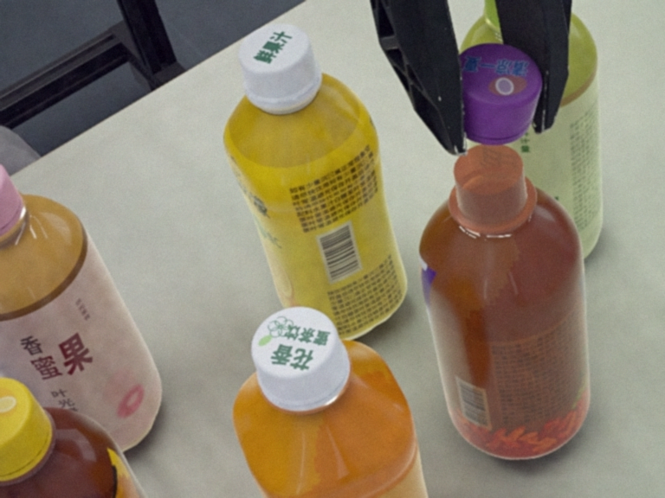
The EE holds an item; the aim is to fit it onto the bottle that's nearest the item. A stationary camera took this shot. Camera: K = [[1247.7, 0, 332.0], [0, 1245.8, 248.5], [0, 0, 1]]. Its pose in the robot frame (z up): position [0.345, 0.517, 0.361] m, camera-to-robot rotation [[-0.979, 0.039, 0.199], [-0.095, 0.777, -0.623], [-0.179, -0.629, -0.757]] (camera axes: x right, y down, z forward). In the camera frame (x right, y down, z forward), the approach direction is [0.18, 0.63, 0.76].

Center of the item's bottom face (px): (487, 112)
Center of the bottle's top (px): (488, 168)
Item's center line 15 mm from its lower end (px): (495, 80)
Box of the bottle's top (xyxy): [453, 143, 523, 194]
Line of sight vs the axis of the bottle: 43°
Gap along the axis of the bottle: 29.6 mm
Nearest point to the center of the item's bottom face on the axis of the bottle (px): (480, 107)
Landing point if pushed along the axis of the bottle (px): (494, 173)
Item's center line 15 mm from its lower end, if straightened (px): (482, 78)
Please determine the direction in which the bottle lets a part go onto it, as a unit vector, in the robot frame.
[0.00, 0.00, -1.00]
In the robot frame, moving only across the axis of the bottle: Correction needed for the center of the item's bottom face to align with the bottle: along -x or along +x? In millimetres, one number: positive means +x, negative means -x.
2.1
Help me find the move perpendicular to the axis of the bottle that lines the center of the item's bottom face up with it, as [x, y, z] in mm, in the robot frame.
[2.1, -2.7, 0.0]
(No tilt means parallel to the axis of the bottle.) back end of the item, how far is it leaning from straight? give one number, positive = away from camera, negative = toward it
-3°
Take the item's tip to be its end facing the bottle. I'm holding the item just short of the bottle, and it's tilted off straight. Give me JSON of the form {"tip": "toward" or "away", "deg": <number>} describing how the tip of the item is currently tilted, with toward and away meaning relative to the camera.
{"tip": "away", "deg": 3}
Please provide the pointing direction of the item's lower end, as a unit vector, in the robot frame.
[0.27, -0.03, -0.96]
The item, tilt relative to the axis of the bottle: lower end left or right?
Left
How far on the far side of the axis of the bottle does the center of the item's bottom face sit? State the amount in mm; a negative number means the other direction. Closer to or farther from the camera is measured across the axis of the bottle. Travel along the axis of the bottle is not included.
-2.9
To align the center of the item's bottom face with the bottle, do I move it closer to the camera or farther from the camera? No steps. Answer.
Farther
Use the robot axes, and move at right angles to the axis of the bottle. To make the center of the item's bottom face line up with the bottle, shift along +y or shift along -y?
-y
